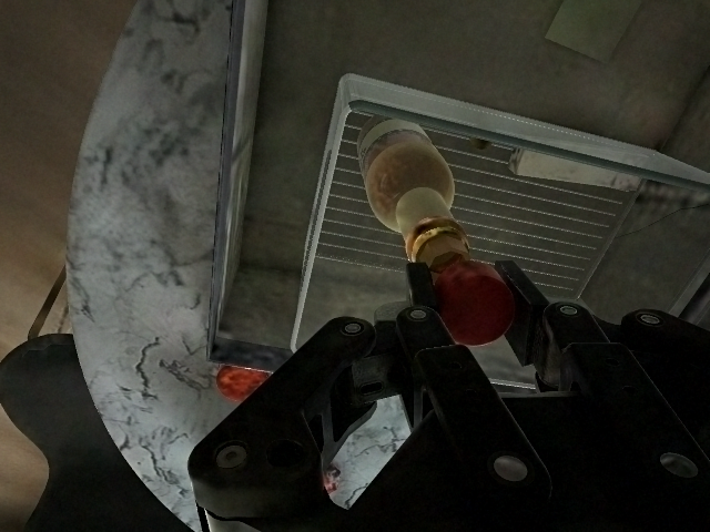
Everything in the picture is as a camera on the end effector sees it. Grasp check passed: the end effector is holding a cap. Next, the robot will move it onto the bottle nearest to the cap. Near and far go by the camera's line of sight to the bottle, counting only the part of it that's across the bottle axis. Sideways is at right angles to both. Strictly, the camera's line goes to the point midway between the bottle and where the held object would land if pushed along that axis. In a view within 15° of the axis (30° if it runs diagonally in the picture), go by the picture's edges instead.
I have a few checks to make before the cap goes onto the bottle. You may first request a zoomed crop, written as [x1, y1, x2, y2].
[380, 170, 550, 340]
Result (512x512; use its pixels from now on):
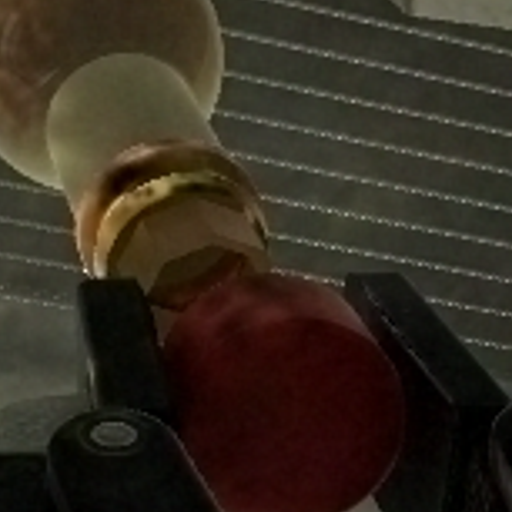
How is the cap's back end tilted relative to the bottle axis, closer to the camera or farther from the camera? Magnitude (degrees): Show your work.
If it were straight, the cap would be seen about 38° from end-on
It's seen about 28° from end-on
Its back end leans 38 - 28 = 10° closer to the camera, so its leading end points farther from the camera
Answer: Closer, 10°
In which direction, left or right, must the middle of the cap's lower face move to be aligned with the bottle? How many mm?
Left, 2.2 mm
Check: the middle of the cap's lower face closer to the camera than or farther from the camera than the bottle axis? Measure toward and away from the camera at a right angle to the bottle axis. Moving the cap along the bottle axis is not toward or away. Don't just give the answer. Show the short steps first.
Leading end at (262, 374), bottle at (206, 300)
Gap along the axis ≈ 24.1 mm
Pushed straight on, it lands at (209, 268)
Its miss has a component of 27.3 px closer to the camera
Scale that way ≈ 6.46 px/mm
Offset = 27.3 / 6.46 = 4.2 mm
Answer: Closer
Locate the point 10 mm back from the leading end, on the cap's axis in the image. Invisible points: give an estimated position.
(285, 414)
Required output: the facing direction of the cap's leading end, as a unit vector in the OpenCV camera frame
[0.00, -0.36, 0.93]
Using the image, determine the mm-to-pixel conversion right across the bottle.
7.9
